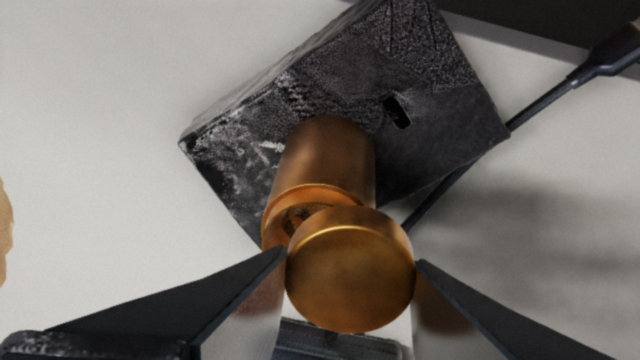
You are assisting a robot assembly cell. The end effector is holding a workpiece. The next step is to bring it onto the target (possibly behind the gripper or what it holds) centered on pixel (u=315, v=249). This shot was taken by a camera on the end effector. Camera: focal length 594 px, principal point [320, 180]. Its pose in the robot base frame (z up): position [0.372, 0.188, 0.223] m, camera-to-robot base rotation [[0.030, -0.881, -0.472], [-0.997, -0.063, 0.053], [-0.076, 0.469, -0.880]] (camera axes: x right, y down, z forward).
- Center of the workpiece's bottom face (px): [350, 260]
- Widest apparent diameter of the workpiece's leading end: 126 px
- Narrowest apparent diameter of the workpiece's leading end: 106 px
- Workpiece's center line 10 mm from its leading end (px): [349, 281]
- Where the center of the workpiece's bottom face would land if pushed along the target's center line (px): [350, 245]

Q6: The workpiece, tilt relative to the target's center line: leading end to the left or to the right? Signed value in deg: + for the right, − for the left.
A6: -1

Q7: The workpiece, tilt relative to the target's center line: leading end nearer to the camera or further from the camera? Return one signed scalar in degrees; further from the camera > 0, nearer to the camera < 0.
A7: 3

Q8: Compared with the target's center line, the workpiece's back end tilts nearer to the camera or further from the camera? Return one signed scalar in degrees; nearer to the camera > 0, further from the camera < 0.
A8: 3

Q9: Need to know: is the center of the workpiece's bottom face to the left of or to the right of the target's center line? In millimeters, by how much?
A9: 9.6 mm right

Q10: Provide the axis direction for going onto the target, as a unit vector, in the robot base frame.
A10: [0.00, 0.00, -1.00]

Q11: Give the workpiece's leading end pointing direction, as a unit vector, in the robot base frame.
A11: [-0.05, 0.02, -1.00]

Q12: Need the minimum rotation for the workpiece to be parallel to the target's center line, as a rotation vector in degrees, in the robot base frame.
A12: [-1, -3, 0]

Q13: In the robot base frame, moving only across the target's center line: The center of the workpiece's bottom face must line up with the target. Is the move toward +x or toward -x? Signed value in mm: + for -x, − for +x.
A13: 2.2

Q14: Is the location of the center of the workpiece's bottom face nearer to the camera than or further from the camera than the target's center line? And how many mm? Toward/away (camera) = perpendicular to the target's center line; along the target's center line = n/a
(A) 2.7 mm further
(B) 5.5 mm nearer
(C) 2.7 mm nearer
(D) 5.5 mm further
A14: C
